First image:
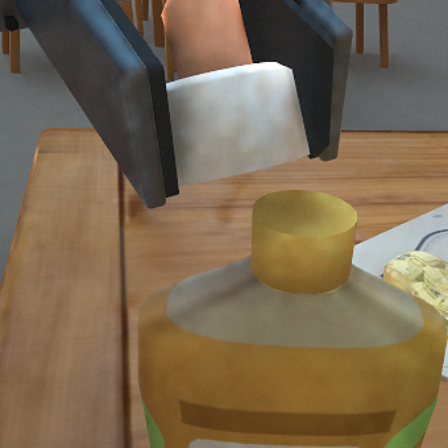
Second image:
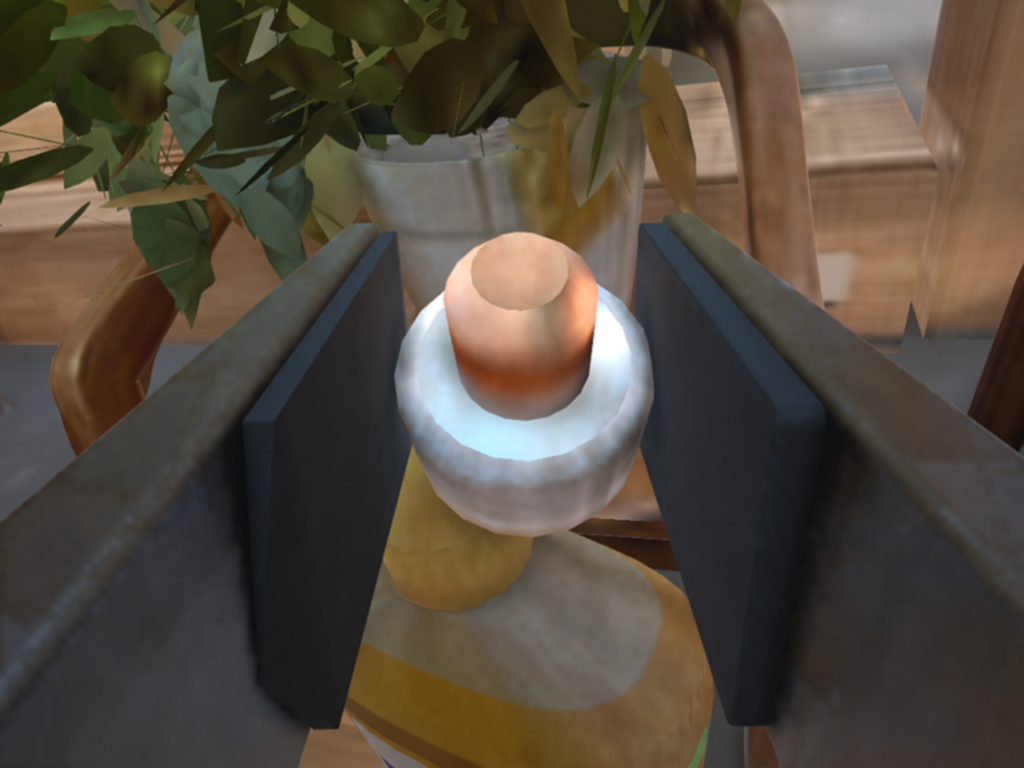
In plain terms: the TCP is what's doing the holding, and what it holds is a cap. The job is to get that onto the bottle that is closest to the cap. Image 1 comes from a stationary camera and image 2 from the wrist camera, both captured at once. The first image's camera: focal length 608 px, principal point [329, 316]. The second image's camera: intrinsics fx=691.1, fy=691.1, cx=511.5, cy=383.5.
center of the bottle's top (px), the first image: [305, 211]
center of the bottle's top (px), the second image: [439, 485]
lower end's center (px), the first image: [240, 168]
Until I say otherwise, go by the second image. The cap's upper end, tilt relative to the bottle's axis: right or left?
right
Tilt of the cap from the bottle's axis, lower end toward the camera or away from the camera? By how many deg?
24° away
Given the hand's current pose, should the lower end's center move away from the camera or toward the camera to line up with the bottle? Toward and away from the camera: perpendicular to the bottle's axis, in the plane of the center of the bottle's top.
away
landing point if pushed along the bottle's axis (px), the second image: [539, 484]
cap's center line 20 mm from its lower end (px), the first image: [216, 71]
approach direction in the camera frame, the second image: [0.17, 0.76, 0.62]
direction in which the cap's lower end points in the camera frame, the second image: [0.04, 0.47, 0.88]
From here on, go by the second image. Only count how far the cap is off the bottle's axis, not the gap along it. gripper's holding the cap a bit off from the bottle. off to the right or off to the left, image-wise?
to the right
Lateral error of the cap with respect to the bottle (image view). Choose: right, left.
Right
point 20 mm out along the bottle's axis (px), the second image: [404, 387]
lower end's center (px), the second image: [526, 428]
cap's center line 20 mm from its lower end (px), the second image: [523, 356]
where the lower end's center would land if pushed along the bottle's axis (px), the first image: [239, 217]
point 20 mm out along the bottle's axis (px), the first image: [312, 128]
